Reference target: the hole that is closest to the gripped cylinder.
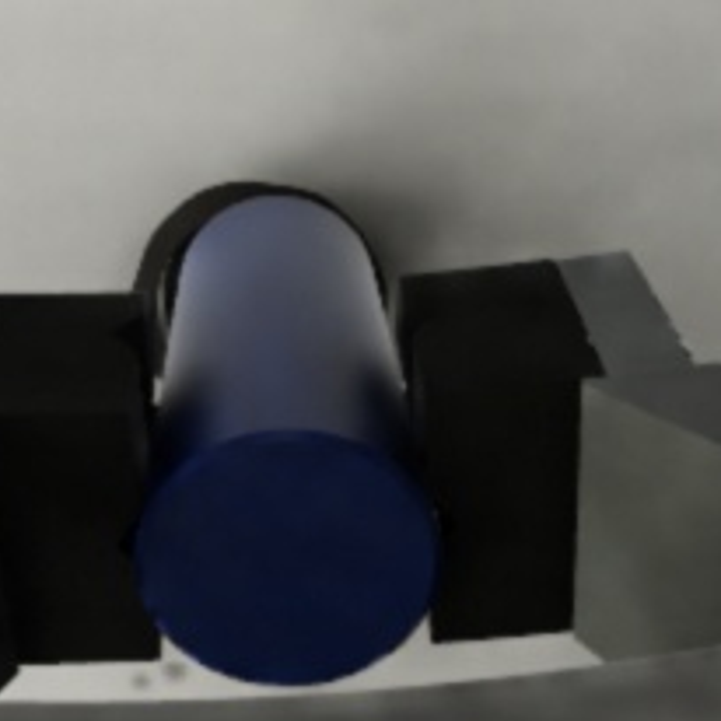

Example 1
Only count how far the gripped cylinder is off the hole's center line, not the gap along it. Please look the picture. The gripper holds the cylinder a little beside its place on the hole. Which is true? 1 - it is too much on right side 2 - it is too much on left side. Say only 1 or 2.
1
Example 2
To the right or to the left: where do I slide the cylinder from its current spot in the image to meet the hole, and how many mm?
To the left, 1 mm
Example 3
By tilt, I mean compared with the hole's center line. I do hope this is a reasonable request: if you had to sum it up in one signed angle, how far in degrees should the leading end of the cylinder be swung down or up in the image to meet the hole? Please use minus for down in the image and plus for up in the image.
-10°
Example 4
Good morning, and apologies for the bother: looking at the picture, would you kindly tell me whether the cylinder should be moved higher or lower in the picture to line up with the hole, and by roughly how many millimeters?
Lower, by 2 mm
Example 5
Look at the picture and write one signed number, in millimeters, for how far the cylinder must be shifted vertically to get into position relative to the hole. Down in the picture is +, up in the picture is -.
+2 mm
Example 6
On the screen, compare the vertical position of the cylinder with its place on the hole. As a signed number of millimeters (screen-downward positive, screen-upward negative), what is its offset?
-2 mm
